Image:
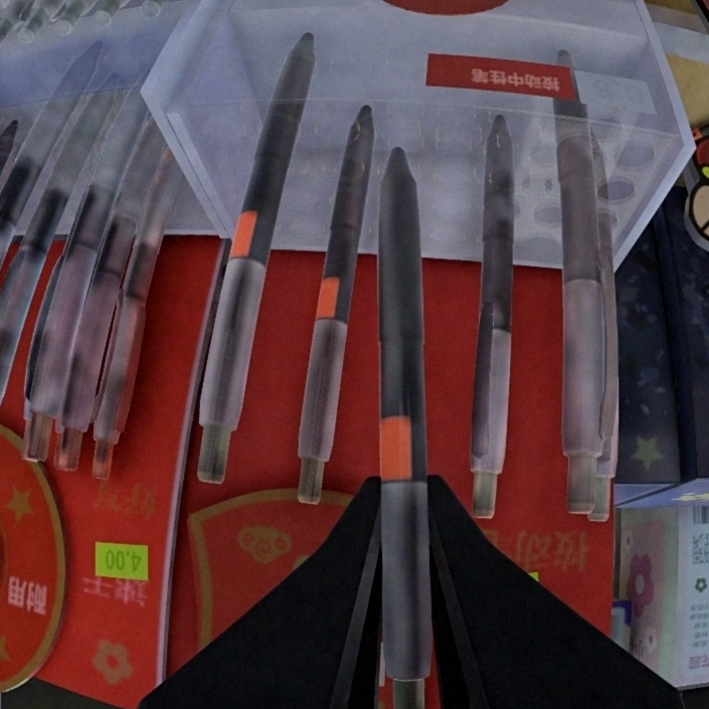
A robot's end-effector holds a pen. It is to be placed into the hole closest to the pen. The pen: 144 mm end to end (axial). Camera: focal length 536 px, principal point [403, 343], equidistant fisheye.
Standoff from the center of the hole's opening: 4 mm
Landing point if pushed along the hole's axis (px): [398, 139]
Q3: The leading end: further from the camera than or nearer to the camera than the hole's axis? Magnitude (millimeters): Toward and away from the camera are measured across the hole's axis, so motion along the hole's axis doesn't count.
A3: 2 mm further
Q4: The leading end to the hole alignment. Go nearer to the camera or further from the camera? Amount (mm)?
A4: 2 mm nearer
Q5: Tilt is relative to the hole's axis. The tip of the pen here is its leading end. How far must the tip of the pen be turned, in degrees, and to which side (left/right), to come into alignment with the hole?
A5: 6 degrees, right
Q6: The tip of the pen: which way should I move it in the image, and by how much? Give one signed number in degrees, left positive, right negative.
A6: -6°
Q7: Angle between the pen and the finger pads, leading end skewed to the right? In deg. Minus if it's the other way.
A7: 0
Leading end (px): [397, 149]
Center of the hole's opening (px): [397, 133]
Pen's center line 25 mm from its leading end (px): [398, 221]
